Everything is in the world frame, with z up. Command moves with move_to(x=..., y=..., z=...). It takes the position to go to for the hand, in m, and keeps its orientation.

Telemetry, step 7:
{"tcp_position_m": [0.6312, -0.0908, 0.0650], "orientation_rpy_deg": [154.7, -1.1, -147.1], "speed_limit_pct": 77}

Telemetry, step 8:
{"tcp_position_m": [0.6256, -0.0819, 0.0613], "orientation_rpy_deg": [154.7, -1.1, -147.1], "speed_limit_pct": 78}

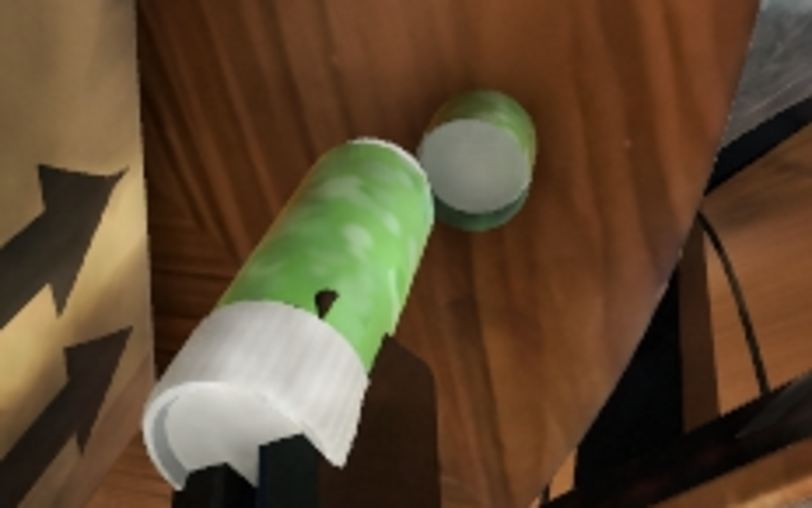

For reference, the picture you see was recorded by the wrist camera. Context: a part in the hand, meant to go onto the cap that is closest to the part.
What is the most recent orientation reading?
[154.7, -1.1, -147.1]
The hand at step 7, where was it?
[0.6312, -0.0908, 0.0650]
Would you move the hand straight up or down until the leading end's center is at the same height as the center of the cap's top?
move_to(x=0.6256, y=-0.0819, z=0.0430)
